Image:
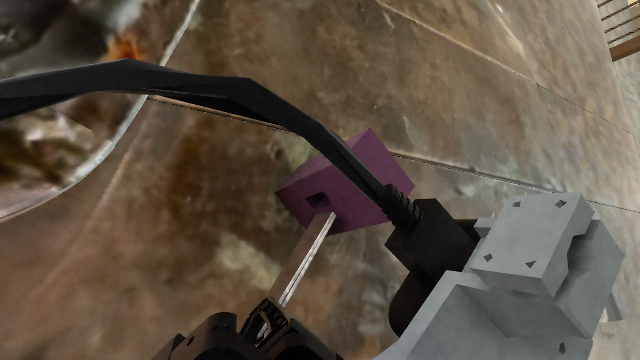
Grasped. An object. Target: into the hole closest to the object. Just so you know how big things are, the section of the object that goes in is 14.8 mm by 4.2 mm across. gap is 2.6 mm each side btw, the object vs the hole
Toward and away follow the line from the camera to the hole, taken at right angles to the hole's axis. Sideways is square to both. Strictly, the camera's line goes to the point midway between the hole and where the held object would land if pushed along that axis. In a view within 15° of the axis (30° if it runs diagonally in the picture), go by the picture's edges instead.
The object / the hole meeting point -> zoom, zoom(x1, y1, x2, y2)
zoom(230, 150, 380, 300)
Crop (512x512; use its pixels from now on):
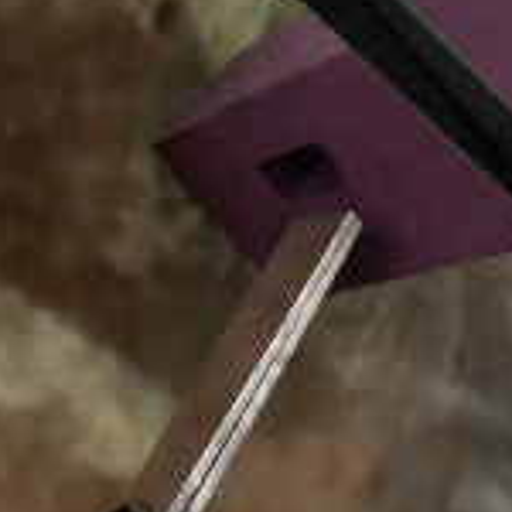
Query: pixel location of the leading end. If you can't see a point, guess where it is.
(328, 220)
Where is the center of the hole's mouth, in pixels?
(301, 173)
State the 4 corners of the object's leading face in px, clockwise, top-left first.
(292, 216), (352, 208), (366, 224), (306, 232)
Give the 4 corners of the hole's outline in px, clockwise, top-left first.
(255, 165), (316, 140), (350, 181), (287, 203)
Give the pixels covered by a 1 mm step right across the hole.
5.6
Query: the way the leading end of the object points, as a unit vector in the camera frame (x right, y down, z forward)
[0.45, -0.69, 0.57]
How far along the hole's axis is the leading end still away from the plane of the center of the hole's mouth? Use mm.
6.8 mm
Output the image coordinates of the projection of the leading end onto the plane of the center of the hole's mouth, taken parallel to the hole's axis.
(349, 194)
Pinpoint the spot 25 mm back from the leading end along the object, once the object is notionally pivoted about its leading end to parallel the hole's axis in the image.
(245, 323)
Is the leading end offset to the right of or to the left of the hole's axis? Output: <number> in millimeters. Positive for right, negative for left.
8.9
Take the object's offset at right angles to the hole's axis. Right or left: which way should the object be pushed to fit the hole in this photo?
It should be pushed to the left.
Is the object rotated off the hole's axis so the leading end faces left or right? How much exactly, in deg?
7.3° left
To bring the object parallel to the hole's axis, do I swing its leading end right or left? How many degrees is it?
7.3° right
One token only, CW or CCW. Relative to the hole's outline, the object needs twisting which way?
CCW
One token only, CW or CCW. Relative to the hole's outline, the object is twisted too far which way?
CW
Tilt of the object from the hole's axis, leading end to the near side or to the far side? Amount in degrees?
0.7° to the near side
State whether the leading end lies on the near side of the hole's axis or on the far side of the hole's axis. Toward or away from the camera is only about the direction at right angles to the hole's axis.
near side
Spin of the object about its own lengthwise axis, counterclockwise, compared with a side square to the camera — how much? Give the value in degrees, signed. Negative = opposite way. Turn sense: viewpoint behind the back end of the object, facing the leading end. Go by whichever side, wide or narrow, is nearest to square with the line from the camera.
-33.4
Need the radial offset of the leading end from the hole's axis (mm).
10.0
